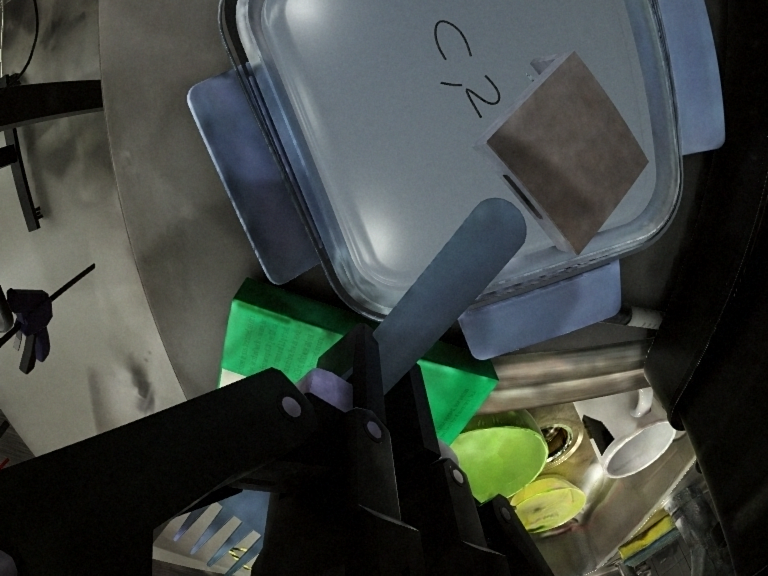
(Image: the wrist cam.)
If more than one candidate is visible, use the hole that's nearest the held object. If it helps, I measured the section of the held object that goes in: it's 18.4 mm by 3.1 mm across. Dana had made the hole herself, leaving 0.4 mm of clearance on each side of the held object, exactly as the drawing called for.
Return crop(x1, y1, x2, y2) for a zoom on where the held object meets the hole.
crop(350, 110, 590, 350)
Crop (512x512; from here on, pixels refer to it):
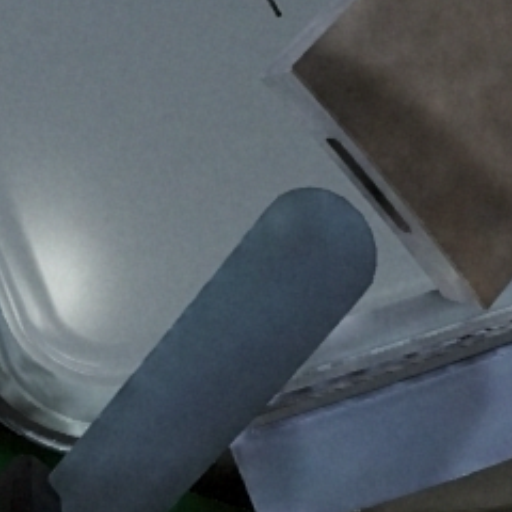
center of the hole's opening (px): (370, 186)
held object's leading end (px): (351, 206)
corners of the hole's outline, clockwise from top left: (323, 138), (336, 137), (415, 234), (401, 232)
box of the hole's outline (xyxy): [323, 137, 415, 234]
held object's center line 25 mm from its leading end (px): (244, 337)
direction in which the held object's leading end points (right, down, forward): [0.65, -0.76, -0.01]
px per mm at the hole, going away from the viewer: 2.3
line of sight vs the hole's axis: 70 degrees
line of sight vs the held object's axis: 68 degrees
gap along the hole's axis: 4 mm
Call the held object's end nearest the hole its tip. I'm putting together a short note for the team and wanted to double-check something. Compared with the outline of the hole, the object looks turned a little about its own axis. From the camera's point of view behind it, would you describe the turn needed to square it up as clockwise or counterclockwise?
Clockwise
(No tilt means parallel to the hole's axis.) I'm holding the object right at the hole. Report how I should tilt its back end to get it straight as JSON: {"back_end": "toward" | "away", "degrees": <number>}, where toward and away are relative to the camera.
{"back_end": "away", "degrees": 4}
